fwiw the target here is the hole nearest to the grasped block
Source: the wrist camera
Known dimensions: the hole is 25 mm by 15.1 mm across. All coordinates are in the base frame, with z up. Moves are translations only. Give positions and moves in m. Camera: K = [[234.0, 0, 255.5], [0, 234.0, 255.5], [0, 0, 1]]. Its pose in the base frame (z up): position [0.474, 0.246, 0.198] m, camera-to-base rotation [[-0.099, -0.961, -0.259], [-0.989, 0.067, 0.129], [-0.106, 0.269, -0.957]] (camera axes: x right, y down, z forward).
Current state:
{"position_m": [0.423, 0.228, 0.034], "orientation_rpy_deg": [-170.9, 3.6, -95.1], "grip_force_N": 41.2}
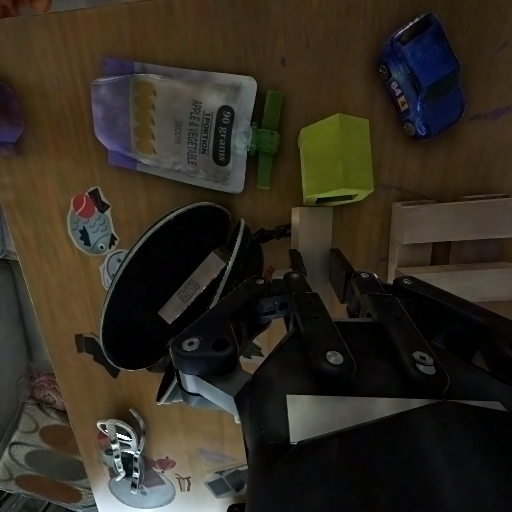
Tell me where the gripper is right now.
[0.423, 0.228, 0.034]
